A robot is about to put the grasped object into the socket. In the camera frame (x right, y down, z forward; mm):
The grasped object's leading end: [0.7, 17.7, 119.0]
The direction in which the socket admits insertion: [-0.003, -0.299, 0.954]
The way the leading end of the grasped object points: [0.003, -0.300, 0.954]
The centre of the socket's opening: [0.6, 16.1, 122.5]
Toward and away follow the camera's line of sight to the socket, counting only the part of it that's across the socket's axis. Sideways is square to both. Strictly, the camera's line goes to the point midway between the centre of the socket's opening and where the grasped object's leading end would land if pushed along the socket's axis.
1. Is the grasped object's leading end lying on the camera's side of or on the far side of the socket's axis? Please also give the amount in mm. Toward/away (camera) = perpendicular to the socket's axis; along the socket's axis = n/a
0 mm

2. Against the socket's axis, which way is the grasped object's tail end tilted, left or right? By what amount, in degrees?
0.3° left

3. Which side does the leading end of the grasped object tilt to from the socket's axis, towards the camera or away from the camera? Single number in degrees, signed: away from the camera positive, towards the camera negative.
0.0
